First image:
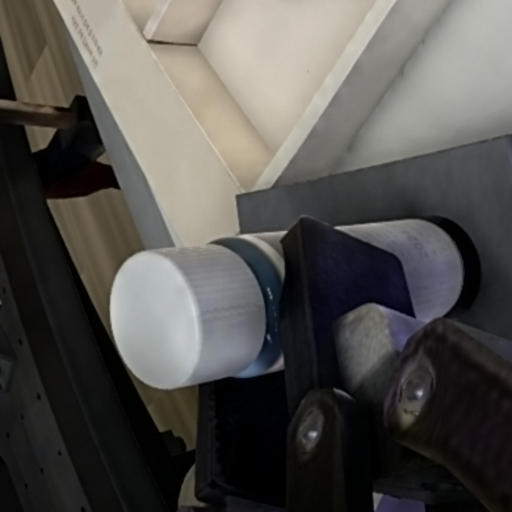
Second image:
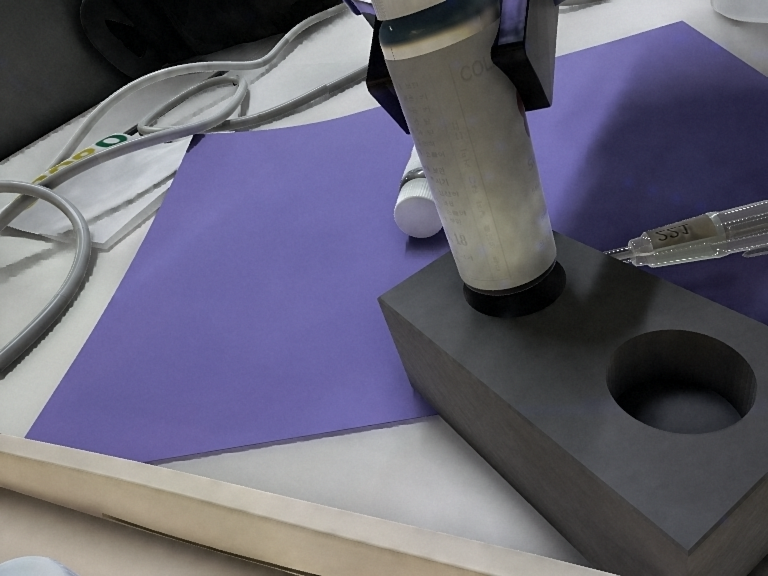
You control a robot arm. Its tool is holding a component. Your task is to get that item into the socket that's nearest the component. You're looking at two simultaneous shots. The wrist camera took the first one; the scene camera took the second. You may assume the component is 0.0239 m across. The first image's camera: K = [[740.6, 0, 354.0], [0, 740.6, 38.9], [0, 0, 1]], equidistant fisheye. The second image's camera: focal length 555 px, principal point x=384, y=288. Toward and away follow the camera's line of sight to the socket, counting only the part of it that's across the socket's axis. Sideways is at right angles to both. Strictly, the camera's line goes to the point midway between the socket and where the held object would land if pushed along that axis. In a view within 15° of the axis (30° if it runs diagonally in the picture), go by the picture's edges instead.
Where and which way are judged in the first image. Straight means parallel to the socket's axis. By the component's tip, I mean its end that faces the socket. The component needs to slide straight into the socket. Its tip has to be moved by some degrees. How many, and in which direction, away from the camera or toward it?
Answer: 6 degrees, toward the camera.

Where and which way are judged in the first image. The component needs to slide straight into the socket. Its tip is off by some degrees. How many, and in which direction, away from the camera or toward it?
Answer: 6 degrees, away from the camera.

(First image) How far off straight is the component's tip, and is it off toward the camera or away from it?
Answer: 6°, away from the camera
